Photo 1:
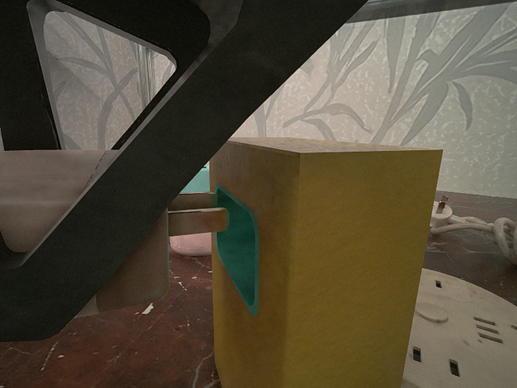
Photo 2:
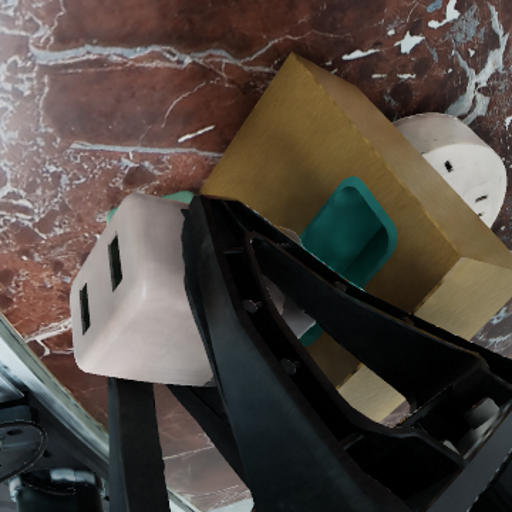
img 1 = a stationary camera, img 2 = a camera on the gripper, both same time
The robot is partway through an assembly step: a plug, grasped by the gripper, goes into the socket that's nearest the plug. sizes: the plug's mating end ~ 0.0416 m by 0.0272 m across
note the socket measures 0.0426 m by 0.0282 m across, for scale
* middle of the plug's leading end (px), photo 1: (222, 209)
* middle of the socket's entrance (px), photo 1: (231, 239)
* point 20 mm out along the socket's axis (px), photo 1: (169, 248)
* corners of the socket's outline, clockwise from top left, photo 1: (215, 185), (255, 218), (254, 315), (217, 251)
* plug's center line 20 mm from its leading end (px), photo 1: (146, 215)
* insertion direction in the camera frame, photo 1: [0.92, -0.08, 0.37]
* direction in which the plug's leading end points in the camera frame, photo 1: [0.92, -0.05, 0.38]
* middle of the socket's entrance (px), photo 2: (326, 262)
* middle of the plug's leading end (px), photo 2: (312, 316)
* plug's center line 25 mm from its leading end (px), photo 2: (237, 308)
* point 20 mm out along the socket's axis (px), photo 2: (272, 249)
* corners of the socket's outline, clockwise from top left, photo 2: (349, 177), (395, 242), (304, 345), (272, 277)
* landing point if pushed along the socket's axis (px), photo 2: (327, 318)
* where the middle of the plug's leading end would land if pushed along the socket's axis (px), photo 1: (240, 207)
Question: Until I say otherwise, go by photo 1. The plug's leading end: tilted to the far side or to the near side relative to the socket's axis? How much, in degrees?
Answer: 1° to the far side
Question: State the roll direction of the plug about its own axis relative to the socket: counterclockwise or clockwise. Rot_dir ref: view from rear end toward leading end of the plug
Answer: clockwise
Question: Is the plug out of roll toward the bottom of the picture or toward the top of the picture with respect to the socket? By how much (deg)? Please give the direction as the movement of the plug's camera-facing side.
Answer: 7° down
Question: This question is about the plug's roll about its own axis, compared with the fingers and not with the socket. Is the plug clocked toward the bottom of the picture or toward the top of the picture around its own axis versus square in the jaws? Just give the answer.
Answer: down
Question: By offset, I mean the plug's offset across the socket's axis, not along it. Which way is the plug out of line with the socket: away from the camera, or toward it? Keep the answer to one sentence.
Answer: It is out of line toward the camera.
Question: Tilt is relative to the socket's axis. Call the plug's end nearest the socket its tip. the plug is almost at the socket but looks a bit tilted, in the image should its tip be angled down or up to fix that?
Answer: its tip should be angled up.
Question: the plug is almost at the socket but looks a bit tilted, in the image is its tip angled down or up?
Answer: its tip is angled down.
